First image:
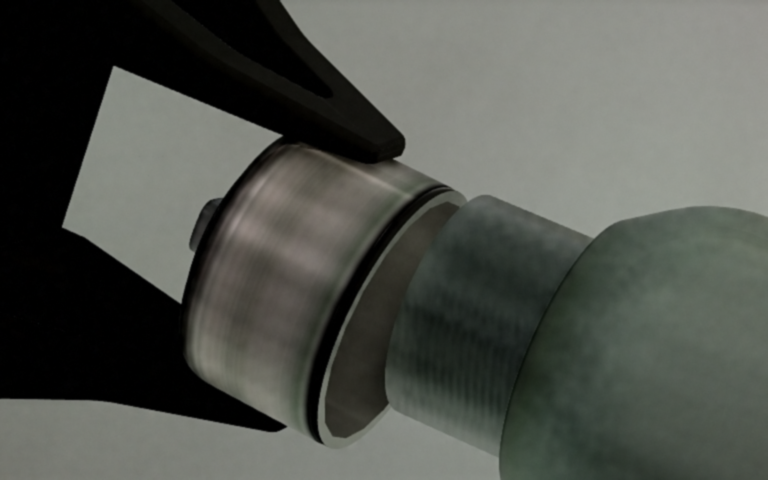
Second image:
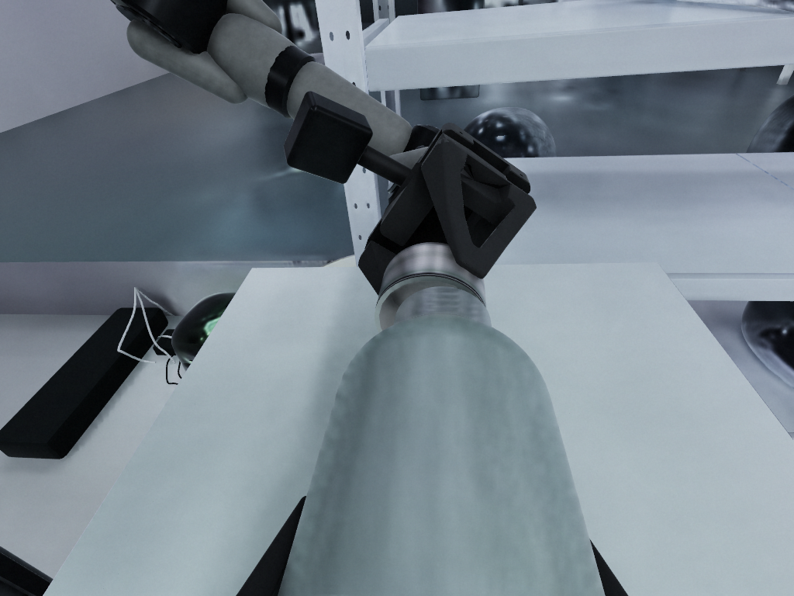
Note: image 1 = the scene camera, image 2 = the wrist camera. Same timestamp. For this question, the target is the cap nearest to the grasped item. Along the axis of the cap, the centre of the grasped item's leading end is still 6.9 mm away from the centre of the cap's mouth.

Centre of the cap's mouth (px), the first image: (395,320)
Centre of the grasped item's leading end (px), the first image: (446,304)
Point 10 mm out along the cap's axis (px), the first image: (443,344)
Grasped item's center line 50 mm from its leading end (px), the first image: (696,413)
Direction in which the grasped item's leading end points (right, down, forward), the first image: [-0.85, -0.37, 0.37]
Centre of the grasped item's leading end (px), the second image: (441,327)
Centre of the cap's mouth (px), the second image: (430,322)
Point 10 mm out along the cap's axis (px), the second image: (428,337)
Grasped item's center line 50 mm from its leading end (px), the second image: (440,419)
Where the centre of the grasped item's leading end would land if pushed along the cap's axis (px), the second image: (442,316)
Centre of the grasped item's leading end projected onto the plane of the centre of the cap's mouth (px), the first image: (413,287)
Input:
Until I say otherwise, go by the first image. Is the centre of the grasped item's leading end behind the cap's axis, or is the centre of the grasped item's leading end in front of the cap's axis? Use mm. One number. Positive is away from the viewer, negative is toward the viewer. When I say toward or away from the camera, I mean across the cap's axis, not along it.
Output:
0
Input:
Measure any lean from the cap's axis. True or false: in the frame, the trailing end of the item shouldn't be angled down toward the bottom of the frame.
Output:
False
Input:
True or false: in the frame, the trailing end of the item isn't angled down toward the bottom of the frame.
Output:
True
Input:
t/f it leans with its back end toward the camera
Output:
true
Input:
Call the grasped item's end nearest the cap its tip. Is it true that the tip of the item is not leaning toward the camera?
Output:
Yes
